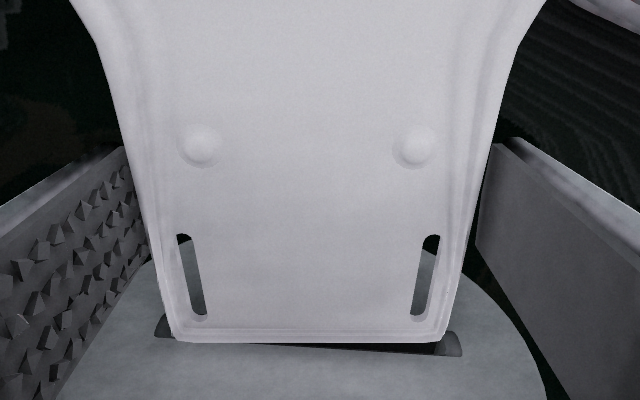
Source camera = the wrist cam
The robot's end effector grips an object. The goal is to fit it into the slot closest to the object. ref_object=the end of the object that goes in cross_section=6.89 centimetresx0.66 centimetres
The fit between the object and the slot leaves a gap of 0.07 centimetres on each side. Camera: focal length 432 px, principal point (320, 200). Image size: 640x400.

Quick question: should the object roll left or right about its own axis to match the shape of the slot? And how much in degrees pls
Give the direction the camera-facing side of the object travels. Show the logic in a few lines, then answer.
Across its leading end, its midline runs from (179, 334) to (437, 335)
Matched to the slot, that would run from (180, 332) to (437, 337)
So it's rolled about 1° right
So: 1° left
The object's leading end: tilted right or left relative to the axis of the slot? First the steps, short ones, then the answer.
Leading end at (308, 334)
50 mm back along its center line: (308, 146)
If it were straight, that would be at (323, 148)
The difference has a component of 15.5 px left
At about 5.11 px/mm, that's 15.5 / 5.11 = 3.0 mm
Its tail end leans asin(3.0 / 50) = 3° that way, so its leading end points right
So: right
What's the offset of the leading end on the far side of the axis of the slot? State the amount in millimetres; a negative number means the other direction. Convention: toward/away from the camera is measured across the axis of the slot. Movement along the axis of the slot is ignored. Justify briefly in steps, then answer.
Leading end at (308, 334), slot at (309, 333)
Gap along the axis ≈ 2.6 mm
Pushed straight in, it lands at (308, 342)
Its miss has a component of 8.6 px closer to the camera
Scale that way ≈ 2.97 px/mm
Offset = 8.6 / 2.97 = 2.9 mm
So: -2.9
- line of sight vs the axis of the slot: 44°
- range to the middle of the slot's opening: 11.7 cm
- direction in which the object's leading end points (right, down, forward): [-0.01, 0.89, 0.46]
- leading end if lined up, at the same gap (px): (310, 326)
